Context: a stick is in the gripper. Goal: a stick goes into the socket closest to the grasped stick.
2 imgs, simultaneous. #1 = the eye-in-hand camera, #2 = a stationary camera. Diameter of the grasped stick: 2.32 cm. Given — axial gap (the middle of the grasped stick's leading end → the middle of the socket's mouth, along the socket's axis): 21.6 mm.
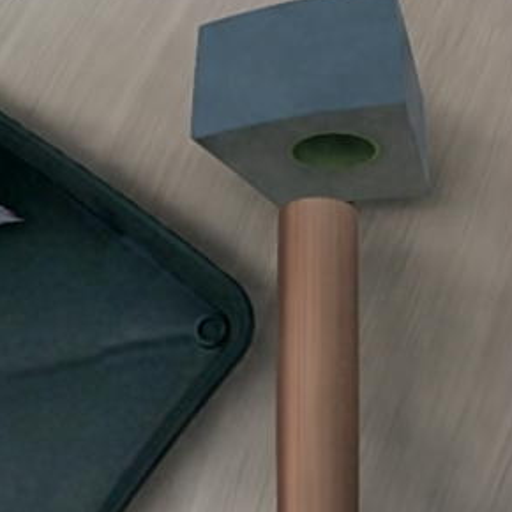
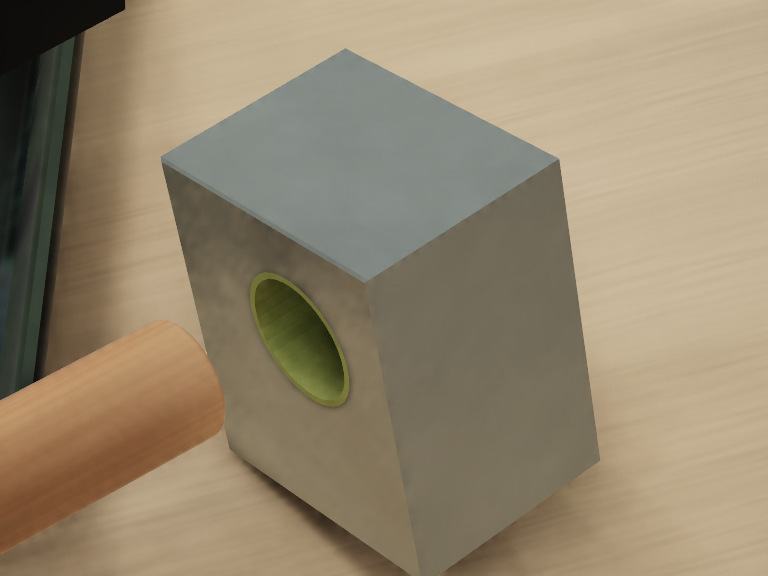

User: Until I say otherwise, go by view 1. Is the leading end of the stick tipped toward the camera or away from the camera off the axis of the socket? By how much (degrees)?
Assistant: away, 5°

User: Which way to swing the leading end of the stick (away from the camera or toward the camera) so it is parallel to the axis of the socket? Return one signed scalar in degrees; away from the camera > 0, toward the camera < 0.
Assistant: -5

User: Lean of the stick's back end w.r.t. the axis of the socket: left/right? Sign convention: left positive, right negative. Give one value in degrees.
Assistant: 1

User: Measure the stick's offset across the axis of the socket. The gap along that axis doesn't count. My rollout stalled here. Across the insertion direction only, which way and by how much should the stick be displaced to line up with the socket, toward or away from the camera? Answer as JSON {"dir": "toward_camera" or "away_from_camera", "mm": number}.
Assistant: {"dir": "away_from_camera", "mm": 1.9}

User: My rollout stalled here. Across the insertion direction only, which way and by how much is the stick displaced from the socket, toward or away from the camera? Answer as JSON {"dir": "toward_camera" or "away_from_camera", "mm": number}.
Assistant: {"dir": "toward_camera", "mm": 1.9}
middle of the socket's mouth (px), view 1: (333, 151)
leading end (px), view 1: (318, 211)
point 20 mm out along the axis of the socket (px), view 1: (335, 208)
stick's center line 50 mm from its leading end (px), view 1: (317, 375)
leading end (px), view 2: (188, 375)
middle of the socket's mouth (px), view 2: (298, 339)
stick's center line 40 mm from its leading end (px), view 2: (3, 475)
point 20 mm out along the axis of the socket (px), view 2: (213, 394)
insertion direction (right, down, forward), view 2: [0.75, -0.48, 0.45]
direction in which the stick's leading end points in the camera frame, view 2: [0.76, -0.41, 0.50]
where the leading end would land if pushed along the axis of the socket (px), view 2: (281, 317)
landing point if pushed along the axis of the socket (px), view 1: (317, 149)

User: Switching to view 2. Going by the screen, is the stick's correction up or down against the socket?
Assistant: The correction is down on the screen.

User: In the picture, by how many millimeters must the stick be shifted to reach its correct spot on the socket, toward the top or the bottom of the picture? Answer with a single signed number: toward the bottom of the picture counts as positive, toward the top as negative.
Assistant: +5.2 mm
